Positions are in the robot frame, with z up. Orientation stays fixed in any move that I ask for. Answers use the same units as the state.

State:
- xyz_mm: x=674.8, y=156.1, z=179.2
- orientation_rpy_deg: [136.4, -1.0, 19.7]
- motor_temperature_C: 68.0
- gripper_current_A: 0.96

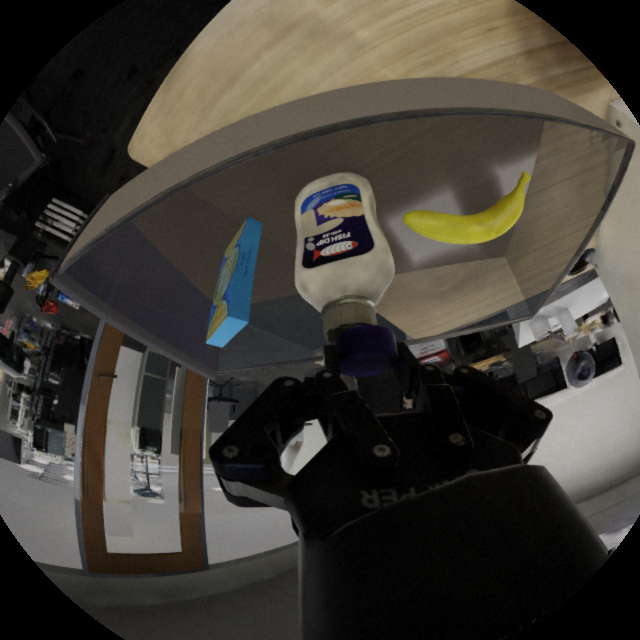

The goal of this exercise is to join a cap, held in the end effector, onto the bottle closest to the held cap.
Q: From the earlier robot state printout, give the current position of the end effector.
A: x=674.8, y=156.1, z=179.2

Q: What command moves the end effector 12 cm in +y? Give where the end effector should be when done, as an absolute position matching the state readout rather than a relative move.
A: x=674.8, y=276.1, z=179.2
